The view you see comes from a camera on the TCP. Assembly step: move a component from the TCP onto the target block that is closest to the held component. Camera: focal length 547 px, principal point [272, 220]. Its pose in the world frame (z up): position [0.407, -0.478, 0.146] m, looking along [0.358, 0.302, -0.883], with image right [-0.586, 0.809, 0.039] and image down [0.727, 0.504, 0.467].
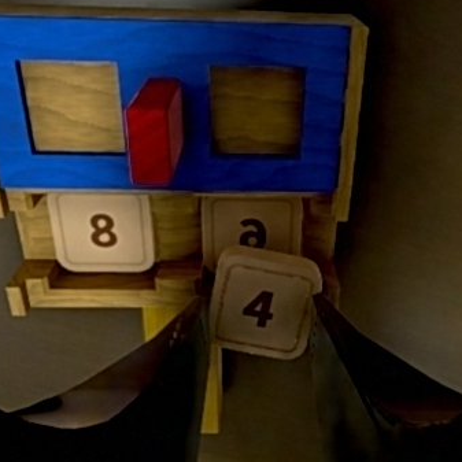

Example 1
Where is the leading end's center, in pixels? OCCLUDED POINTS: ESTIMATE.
[262, 296]

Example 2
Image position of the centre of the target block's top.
[252, 235]

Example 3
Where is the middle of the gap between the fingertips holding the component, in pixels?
[257, 288]

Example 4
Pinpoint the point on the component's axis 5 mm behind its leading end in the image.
[263, 304]

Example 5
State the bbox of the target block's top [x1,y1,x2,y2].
[200, 189, 304, 277]

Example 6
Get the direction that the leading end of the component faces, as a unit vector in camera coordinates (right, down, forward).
[-0.02, -0.31, 0.95]

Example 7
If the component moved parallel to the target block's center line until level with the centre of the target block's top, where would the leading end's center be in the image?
[262, 276]

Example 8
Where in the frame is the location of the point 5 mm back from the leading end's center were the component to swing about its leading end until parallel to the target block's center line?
[263, 307]

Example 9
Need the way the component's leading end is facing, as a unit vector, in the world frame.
[0.12, 0.11, -0.99]

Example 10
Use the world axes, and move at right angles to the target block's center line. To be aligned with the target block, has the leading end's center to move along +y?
No

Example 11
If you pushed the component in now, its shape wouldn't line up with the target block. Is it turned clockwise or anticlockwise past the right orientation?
It's turned clockwise past it.

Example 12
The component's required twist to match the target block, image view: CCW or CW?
CCW

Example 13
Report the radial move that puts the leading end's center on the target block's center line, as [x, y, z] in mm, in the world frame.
[-9.8, -10.5, 0.0]

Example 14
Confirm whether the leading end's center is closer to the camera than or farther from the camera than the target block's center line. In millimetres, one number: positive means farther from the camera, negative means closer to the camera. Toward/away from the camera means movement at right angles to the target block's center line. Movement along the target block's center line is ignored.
14.1

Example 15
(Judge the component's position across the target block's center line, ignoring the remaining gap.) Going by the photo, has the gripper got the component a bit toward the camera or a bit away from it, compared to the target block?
A bit away from the camera, 14.1 mm.

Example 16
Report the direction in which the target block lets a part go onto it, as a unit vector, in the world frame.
[0.00, 0.00, -1.00]

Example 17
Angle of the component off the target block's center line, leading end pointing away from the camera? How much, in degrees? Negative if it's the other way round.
9.7

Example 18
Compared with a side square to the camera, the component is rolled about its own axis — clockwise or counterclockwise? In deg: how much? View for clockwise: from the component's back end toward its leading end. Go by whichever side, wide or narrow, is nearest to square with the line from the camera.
12.5° clockwise

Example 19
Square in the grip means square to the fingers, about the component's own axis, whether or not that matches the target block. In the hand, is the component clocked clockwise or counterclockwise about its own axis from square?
Clockwise
